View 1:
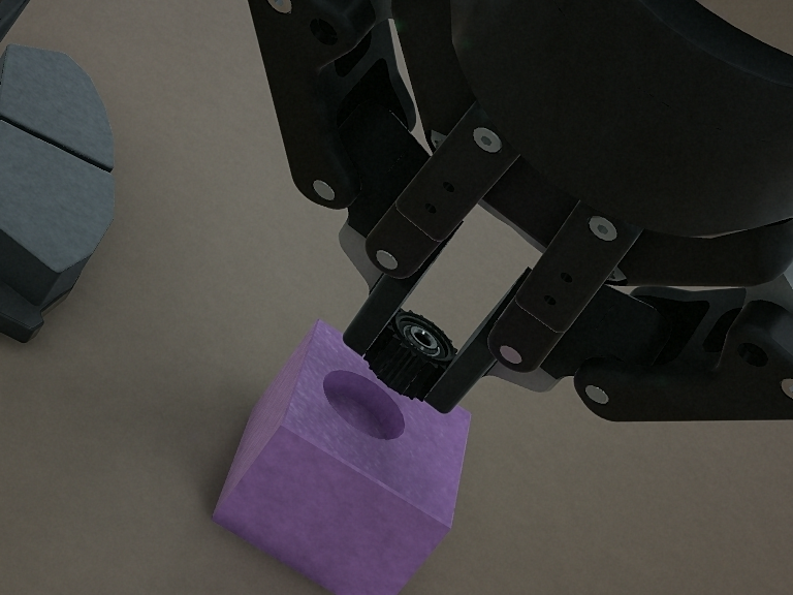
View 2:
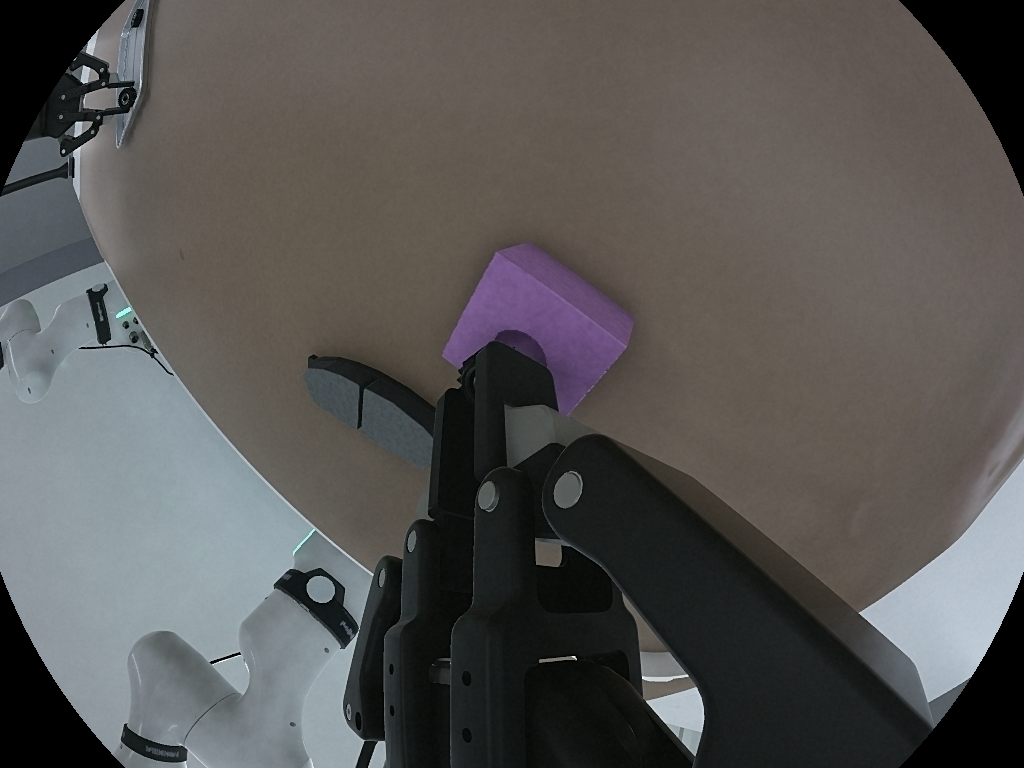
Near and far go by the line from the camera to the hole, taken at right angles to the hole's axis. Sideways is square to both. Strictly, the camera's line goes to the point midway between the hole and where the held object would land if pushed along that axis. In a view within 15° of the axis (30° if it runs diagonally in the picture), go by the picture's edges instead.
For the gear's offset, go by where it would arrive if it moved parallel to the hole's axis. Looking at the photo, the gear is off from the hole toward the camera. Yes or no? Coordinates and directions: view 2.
Yes

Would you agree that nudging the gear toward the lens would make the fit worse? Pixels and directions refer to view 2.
Yes

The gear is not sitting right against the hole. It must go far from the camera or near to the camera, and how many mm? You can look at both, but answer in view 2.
Far from the camera, by 2 mm.
